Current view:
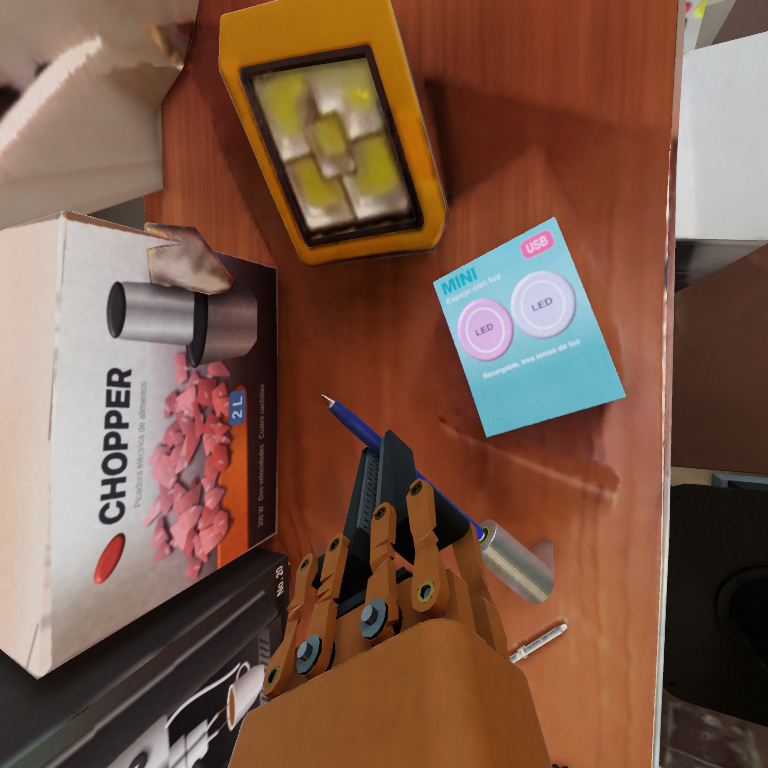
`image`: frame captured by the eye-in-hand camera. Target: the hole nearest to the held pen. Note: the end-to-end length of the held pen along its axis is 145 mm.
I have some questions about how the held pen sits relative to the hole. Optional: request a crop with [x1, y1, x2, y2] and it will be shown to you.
[430, 490, 530, 590]
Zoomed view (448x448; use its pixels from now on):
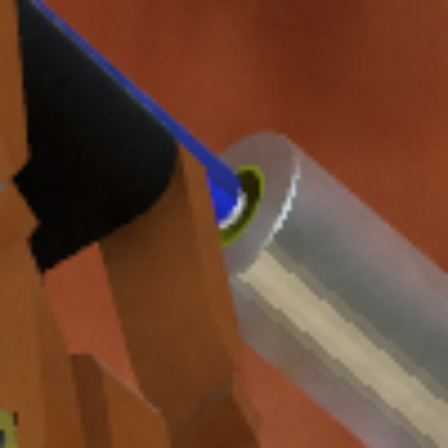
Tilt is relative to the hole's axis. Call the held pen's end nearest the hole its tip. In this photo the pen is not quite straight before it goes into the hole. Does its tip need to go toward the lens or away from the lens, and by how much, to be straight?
Toward the lens, 14°
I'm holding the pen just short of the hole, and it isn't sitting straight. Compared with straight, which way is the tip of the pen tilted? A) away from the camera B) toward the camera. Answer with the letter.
A
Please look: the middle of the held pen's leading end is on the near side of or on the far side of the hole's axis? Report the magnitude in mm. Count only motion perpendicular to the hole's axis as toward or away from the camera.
near side, 6 mm
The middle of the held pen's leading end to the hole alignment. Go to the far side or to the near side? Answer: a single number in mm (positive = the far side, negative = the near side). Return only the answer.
6
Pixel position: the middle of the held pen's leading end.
(226, 206)
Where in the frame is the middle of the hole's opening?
(229, 207)
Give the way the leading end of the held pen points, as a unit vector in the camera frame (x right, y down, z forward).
[0.70, 0.67, 0.26]
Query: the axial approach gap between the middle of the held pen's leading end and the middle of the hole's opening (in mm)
3 mm
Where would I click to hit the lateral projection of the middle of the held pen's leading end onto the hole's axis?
(213, 193)
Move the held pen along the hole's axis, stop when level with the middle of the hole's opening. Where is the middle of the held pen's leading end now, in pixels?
(243, 220)
